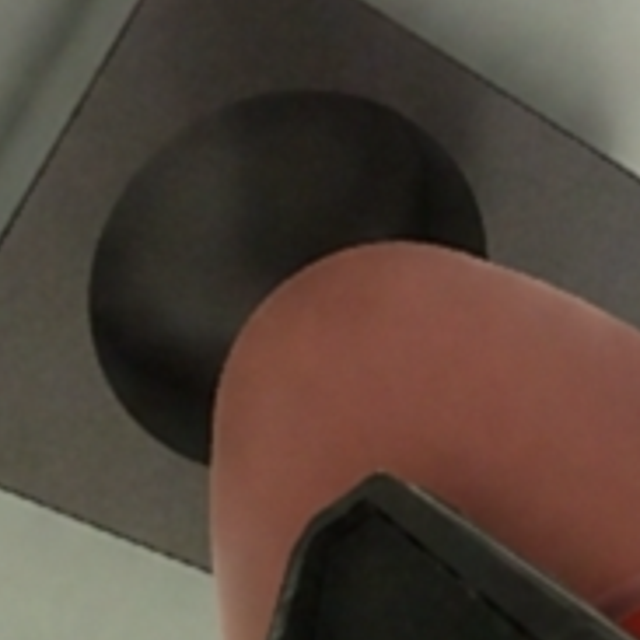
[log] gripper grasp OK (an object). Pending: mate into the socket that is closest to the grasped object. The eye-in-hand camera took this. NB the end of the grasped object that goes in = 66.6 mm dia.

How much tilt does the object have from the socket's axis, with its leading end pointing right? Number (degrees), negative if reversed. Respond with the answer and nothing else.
0
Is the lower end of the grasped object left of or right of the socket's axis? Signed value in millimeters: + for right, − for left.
8.4
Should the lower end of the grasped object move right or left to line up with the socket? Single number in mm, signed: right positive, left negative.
-8.4
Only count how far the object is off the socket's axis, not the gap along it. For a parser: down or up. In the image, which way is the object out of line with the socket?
down
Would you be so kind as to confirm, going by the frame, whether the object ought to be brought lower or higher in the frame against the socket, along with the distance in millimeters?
Higher, 10.9 mm
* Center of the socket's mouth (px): (295,291)
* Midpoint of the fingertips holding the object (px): (457,500)
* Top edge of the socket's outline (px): (294,89)
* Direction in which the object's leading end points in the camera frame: [-0.26, -0.30, 0.92]
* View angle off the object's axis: 32°
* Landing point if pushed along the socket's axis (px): (341,343)
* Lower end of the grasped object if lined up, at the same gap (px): (327,337)
